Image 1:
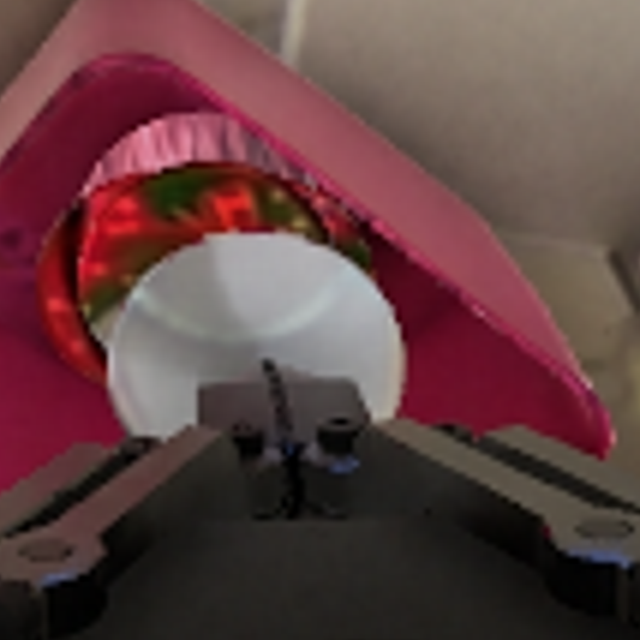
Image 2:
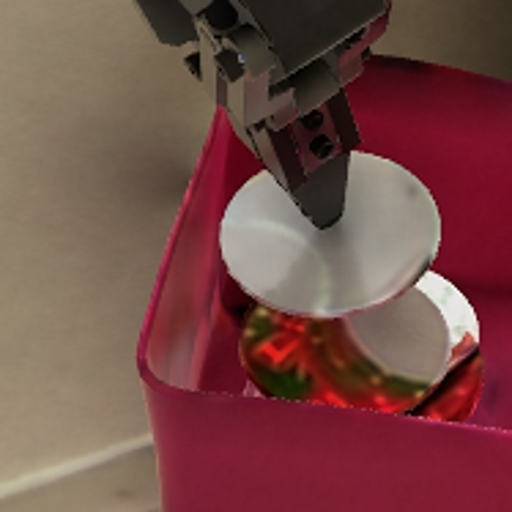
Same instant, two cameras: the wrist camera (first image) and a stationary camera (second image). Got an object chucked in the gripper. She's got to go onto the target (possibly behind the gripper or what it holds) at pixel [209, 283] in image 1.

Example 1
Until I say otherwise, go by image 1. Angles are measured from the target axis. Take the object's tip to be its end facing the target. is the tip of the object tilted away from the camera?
yes
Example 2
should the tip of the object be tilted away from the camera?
no
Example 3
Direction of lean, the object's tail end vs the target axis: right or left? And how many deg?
1° left
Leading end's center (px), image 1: (254, 366)
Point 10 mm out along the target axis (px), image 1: (211, 311)
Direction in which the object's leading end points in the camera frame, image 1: [0.02, -0.25, 0.97]
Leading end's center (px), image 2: (330, 234)
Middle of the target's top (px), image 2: (345, 337)
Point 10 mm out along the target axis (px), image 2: (347, 308)
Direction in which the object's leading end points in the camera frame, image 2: [-0.01, 0.68, 0.73]
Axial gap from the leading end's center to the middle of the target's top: 3.00 cm
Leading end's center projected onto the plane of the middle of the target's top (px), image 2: (326, 322)
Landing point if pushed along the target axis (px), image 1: (242, 276)
